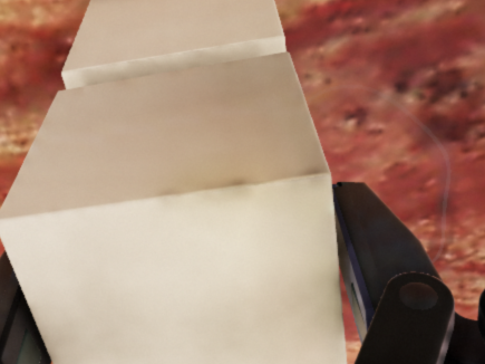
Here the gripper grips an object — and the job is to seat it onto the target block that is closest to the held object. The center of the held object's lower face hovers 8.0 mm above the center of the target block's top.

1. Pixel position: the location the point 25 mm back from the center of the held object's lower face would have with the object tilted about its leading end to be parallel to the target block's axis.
(190, 228)
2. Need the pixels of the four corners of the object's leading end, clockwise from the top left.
(57, 90), (289, 49), (310, 241), (112, 266)
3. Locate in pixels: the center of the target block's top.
(189, 151)
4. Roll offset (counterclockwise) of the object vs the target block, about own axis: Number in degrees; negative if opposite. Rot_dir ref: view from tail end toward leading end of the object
1.1
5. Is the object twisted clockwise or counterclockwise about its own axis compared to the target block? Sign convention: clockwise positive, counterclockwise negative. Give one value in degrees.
-1.1
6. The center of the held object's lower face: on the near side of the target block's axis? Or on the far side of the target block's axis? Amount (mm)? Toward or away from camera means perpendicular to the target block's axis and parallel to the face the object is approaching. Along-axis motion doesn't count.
1.1 mm to the far side
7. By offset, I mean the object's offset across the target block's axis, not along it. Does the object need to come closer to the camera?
Yes.
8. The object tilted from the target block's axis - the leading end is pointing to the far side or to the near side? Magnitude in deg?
3.8 degrees to the far side
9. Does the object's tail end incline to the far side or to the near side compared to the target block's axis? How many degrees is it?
3.8 degrees to the near side
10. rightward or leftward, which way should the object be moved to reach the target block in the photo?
leftward
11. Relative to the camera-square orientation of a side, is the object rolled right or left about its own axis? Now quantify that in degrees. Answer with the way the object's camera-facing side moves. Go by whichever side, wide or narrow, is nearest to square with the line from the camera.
12.5 degrees left
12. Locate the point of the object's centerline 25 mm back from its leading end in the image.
(189, 222)
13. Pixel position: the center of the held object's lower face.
(191, 170)
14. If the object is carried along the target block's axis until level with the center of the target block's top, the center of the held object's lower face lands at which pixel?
(191, 154)
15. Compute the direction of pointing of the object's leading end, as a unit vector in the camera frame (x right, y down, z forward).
[0.06, -0.52, 0.85]
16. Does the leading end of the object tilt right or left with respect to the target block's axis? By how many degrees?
1.0 degrees right
